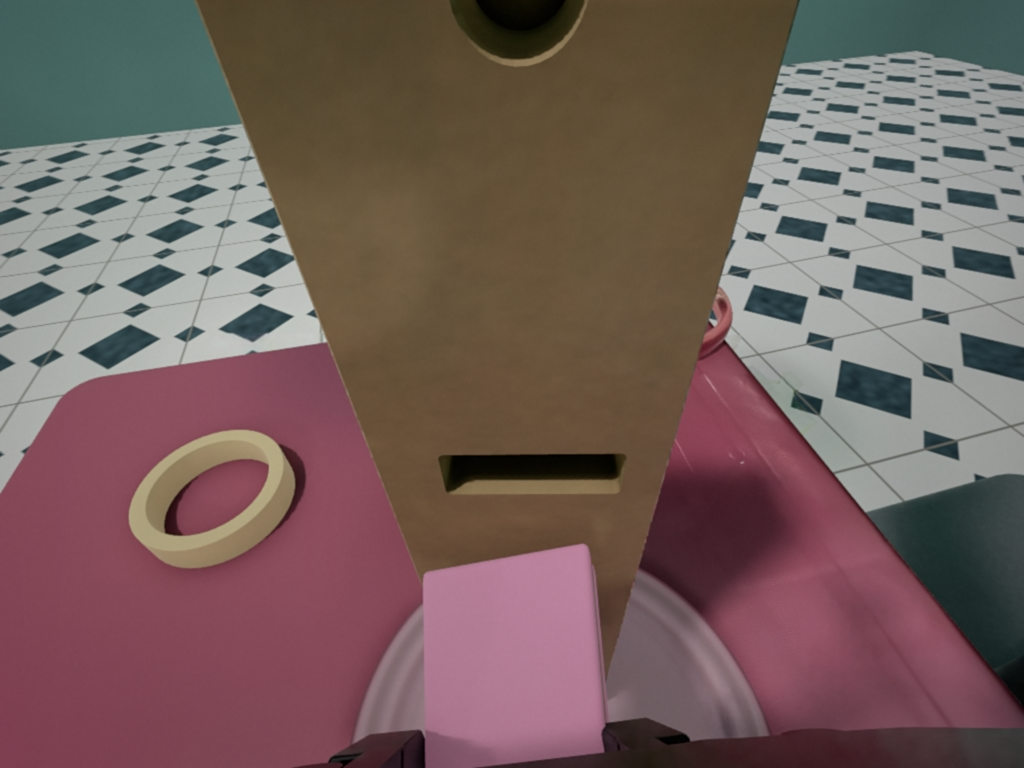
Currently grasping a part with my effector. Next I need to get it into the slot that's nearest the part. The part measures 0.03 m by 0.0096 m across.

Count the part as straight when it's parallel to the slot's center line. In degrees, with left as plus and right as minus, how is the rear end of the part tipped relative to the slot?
-4°
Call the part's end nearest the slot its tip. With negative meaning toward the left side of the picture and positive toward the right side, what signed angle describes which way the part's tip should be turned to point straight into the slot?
+4°
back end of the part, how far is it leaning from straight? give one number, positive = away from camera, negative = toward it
-2°
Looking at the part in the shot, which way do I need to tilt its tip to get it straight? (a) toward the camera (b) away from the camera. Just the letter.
a
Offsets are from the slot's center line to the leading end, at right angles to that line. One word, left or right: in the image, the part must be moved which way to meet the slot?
right
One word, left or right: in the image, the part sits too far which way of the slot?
left
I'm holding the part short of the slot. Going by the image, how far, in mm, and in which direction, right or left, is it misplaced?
3.9 mm, left
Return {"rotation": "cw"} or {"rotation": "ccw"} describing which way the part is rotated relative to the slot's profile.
{"rotation": "ccw"}
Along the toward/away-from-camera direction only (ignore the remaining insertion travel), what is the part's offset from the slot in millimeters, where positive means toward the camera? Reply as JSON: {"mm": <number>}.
{"mm": -14.1}
